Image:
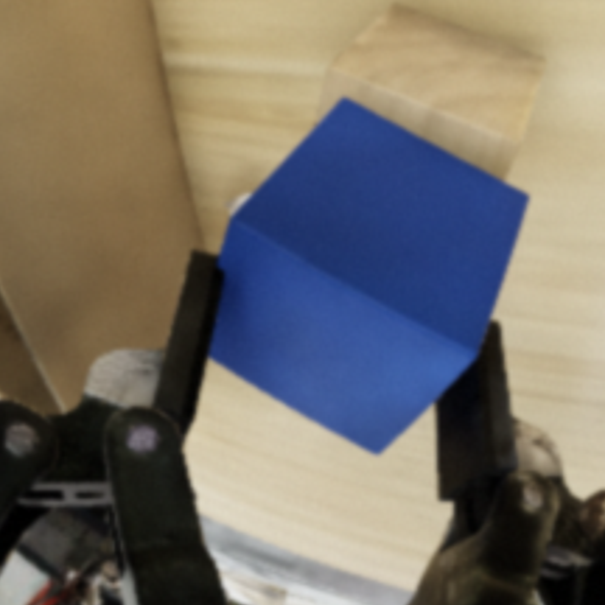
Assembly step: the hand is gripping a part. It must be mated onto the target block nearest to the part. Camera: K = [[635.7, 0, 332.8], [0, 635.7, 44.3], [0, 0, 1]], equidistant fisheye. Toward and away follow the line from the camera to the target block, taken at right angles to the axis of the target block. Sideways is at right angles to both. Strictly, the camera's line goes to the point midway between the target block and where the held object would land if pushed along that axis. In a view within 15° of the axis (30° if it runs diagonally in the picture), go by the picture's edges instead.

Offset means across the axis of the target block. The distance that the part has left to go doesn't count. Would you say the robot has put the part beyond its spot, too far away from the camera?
Yes
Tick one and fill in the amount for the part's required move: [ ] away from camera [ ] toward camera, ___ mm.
Toward camera, 4.6 mm
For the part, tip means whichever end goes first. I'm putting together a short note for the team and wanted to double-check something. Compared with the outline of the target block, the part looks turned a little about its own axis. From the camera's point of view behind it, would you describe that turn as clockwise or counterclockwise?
Clockwise
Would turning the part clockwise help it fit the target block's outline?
No.
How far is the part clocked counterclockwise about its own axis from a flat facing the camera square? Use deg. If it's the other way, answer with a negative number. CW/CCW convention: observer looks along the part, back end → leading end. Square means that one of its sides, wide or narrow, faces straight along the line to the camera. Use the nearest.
1
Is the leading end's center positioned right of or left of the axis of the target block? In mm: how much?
4.9 mm right
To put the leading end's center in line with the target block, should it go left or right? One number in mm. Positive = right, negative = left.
-4.9
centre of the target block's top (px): (395, 183)
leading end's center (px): (399, 214)
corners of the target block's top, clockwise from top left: (325, 65), (522, 144), (456, 285), (294, 212)
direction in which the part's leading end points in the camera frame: [0.42, -0.38, 0.83]
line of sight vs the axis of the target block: 40°
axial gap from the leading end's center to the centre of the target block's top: 4.5 mm
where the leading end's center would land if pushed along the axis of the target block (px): (405, 204)
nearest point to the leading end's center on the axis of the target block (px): (389, 193)
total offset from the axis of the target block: 6.7 mm
